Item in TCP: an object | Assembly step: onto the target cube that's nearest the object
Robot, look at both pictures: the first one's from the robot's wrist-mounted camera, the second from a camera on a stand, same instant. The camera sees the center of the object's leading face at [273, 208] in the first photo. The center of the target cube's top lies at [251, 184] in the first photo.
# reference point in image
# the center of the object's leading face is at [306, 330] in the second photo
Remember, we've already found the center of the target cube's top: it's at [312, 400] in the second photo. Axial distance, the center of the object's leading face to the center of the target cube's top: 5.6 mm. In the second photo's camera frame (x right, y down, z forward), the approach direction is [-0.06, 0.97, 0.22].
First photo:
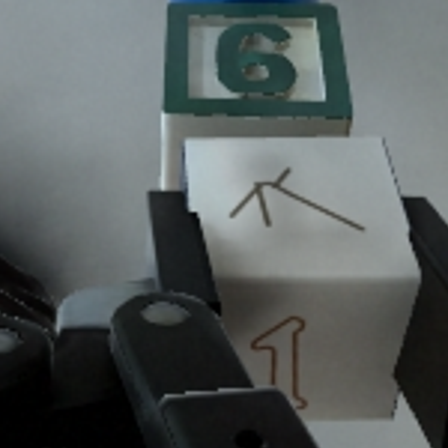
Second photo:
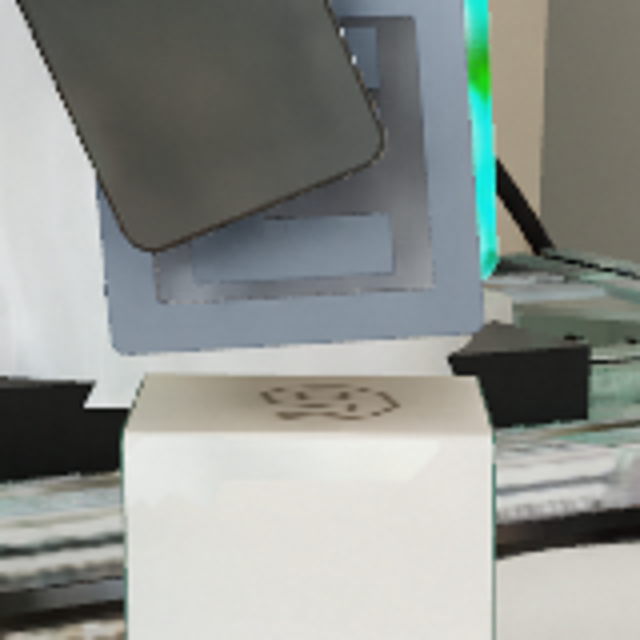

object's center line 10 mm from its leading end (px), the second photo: [296, 216]
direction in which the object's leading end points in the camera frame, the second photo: [0.04, 0.99, 0.17]
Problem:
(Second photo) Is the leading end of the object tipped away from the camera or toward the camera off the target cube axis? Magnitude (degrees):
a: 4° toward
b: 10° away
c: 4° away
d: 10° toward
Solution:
a
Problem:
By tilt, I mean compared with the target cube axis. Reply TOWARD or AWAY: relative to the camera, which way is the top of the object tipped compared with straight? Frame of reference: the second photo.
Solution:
AWAY
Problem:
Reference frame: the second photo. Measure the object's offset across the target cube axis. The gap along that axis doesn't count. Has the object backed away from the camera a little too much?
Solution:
Yes
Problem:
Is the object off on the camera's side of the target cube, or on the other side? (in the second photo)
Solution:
the other side
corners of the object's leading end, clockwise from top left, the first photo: [181, 135], [382, 132], [356, 274], [175, 276]
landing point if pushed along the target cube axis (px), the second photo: [305, 393]
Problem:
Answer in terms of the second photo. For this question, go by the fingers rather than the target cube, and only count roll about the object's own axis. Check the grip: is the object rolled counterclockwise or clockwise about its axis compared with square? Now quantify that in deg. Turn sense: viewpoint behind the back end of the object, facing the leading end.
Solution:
counterclockwise, 2°
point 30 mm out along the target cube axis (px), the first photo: [259, 334]
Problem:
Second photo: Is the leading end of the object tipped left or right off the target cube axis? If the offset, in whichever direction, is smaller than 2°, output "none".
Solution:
right
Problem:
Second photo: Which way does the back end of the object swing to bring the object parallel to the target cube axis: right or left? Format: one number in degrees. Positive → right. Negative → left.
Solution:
5
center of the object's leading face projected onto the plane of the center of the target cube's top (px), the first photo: [271, 182]
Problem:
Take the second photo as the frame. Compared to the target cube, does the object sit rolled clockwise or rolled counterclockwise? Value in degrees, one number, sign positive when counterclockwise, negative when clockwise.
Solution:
-1
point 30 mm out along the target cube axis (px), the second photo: [314, 52]
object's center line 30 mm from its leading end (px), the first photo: [302, 353]
